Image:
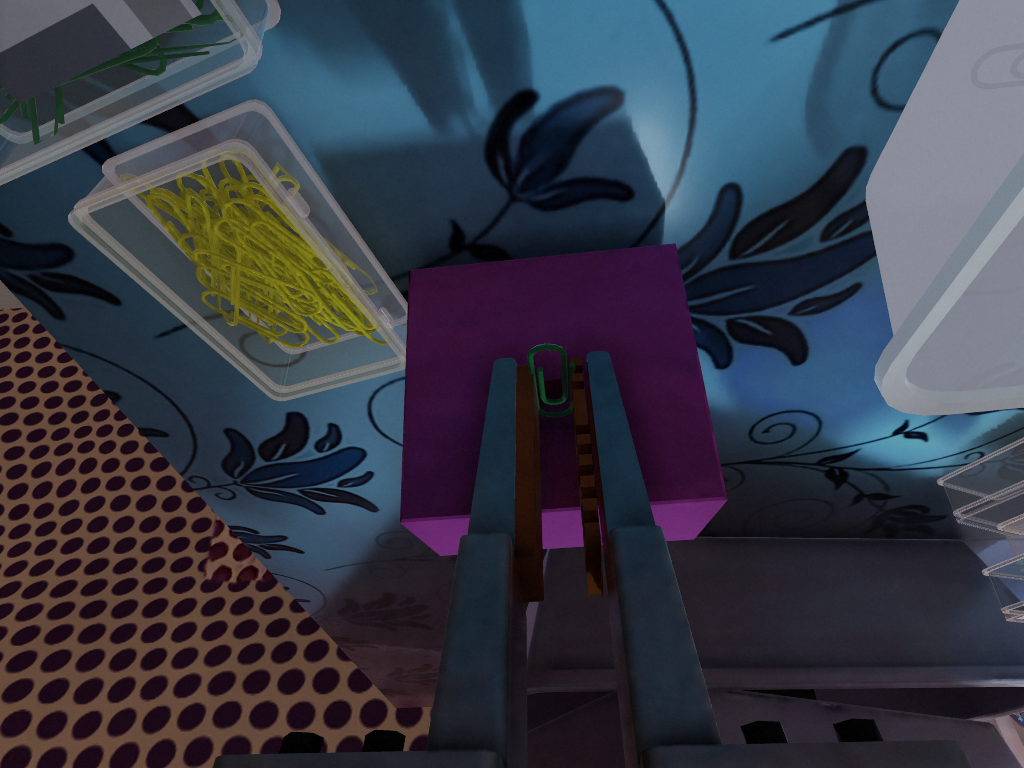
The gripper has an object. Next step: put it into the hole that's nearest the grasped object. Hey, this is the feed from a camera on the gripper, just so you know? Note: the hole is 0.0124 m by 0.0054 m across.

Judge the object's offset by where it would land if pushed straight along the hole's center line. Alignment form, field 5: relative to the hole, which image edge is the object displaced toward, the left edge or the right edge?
Right edge
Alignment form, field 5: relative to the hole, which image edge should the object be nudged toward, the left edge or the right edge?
Left edge
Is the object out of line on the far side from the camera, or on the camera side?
On the camera side, 6.3 mm.
